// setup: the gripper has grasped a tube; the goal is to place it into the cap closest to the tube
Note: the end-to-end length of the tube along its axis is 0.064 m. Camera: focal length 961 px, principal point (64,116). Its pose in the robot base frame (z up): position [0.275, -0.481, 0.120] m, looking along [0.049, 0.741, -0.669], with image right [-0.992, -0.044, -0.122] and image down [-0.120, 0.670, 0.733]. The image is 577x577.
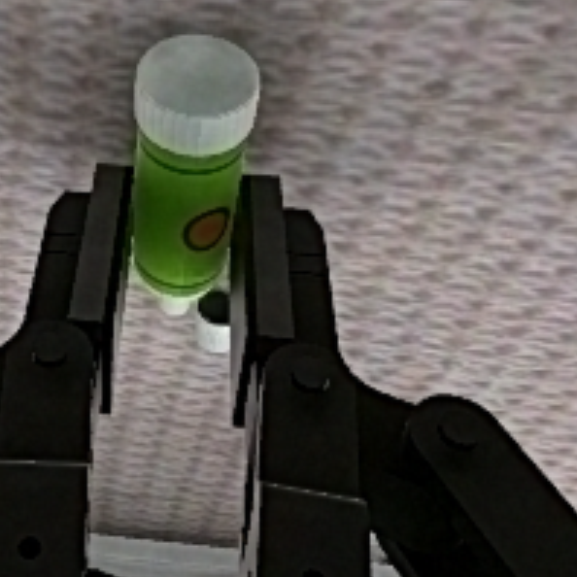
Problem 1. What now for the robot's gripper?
Move the tube 9.4 mm right and 5.1 mm to the far side. Then slide it straight in.
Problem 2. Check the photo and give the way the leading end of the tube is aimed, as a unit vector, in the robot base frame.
[-0.07, 1.00, 0.01]
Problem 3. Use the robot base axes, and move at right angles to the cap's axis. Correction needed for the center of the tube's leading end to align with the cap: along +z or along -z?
-z
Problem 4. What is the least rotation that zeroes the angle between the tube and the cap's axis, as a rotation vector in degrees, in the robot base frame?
[0, 0, 1]
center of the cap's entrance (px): (220,307)
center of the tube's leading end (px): (173,301)
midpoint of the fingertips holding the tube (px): (182,234)
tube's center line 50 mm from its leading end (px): (191,134)
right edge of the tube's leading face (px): (190,304)
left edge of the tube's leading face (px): (157,299)
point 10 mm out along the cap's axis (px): (224,281)
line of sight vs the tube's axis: 32 degrees
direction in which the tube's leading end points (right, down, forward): [0.03, 0.68, 0.73]
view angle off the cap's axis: 32 degrees
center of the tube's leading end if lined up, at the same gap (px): (223,287)
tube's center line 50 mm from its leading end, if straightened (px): (188,136)
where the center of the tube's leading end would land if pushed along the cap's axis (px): (172,322)
